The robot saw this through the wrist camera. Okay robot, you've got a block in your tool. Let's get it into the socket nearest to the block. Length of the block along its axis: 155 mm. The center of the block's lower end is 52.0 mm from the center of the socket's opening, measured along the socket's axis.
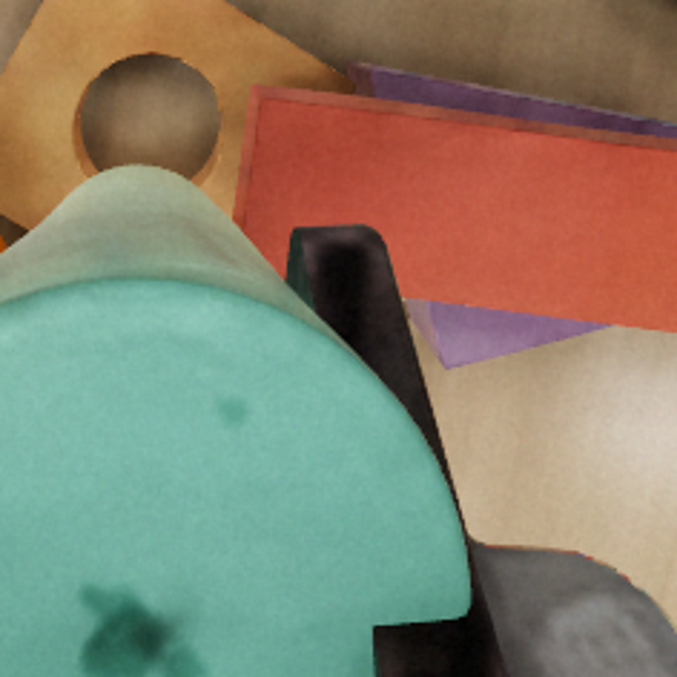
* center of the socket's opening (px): x=149, y=132
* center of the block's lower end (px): x=138, y=257
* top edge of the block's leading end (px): x=137, y=164
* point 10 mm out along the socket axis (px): x=148, y=137
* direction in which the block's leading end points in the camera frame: [-0.04, -0.01, 1.00]
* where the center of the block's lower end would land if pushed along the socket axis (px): x=146, y=207
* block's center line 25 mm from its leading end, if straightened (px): x=132, y=290
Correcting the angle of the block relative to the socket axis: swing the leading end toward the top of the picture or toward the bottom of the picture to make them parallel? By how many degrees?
6.7° up
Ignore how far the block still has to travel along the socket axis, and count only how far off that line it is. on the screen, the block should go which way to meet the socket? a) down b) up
b
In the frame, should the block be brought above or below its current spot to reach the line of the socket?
Above
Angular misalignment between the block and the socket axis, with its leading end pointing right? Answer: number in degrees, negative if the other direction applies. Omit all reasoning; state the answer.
-2.1
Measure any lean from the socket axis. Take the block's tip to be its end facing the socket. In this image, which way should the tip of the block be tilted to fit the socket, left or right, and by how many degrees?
Right, 2.1 degrees
